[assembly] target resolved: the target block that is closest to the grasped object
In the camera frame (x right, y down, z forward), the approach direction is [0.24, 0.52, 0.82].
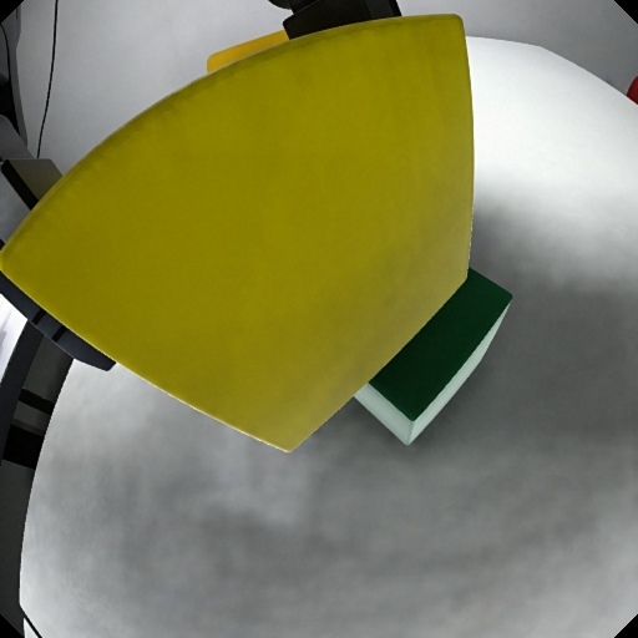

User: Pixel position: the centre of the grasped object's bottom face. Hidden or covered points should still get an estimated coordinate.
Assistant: (310, 295)
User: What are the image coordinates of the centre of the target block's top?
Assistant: (404, 302)
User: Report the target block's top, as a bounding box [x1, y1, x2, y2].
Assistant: [290, 223, 515, 423]
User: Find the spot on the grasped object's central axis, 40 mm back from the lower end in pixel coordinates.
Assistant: (224, 131)
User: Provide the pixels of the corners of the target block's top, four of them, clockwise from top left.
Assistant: (290, 311), (393, 223), (515, 294), (413, 423)
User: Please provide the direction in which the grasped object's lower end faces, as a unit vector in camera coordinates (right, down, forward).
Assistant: [0.29, 0.55, 0.78]
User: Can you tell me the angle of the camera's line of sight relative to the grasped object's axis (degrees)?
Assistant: 43°
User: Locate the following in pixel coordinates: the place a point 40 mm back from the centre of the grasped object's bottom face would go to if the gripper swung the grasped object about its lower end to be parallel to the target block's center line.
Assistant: (234, 130)
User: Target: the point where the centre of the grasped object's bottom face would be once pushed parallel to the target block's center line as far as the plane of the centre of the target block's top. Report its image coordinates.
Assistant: (330, 338)
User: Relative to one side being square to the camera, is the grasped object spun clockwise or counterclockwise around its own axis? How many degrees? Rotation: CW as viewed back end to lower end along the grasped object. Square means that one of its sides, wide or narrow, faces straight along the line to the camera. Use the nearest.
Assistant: counterclockwise, 17°
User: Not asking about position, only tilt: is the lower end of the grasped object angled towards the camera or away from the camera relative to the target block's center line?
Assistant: towards
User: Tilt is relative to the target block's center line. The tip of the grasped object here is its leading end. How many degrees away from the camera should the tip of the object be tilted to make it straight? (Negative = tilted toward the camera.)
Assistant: 3°
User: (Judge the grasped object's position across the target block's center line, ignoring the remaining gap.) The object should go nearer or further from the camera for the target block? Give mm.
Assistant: Further, 7.0 mm.
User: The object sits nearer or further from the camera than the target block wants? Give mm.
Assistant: Nearer, 7.0 mm.
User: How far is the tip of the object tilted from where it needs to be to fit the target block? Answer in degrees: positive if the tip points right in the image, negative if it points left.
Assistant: +3°
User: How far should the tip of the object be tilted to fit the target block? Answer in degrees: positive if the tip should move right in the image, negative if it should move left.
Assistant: -3°
